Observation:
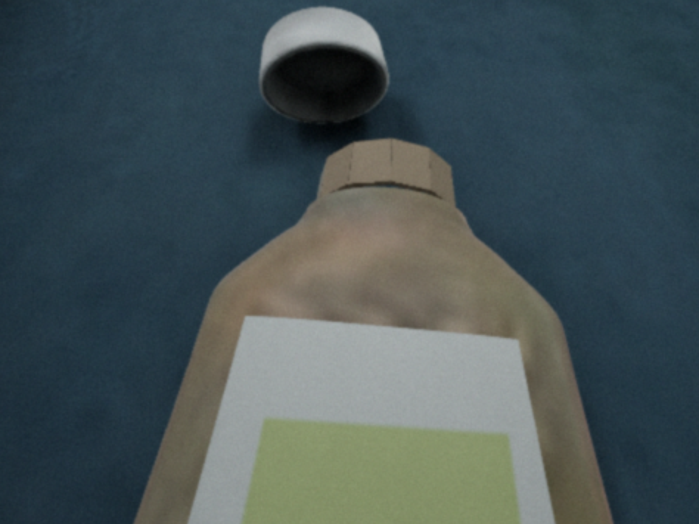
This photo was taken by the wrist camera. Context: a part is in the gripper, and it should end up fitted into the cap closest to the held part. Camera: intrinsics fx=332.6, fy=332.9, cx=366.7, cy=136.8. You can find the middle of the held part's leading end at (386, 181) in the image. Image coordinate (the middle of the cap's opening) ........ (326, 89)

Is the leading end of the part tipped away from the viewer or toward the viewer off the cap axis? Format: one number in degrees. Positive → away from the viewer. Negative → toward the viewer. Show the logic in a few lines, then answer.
If it were straight, the part would be seen about 69° from end-on
It's seen about 56° from end-on
Its rear end leans 69 - 56 = 13° toward the viewer, so its leading end points away from the viewer
So: 13
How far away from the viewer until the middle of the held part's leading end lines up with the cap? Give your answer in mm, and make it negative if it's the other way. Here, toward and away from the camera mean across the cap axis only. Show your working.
Leading end at (386, 181), cap at (326, 89)
Gap along the axis ≈ 34.6 mm
Pushed straight in, it lands at (369, 82)
Its miss has a component of 2.7 px toward the viewer
Scale that way ≈ 1.95 px/mm
Offset = 2.7 / 1.95 = 1.4 mm
So: 1.4
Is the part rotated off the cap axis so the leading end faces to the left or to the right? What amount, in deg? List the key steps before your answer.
Leading end at (386, 181)
50 mm back along its center line: (376, 423)
If it were straight, that would be at (425, 415)
The difference has a component of 51.1 px to the left
At about 5.39 px/mm, that's 51.1 / 5.39 = 9.5 mm
Its rear end leans asin(9.5 / 50) = 11° that way, so its leading end points to the right
So: 11° right
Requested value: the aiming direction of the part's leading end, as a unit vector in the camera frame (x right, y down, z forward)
[0.07, -0.75, 0.66]
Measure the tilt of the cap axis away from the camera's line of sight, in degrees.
52
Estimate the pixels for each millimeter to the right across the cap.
3.1
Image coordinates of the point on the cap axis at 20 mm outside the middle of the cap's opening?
(330, 143)
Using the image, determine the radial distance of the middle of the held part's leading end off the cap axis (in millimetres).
14.4
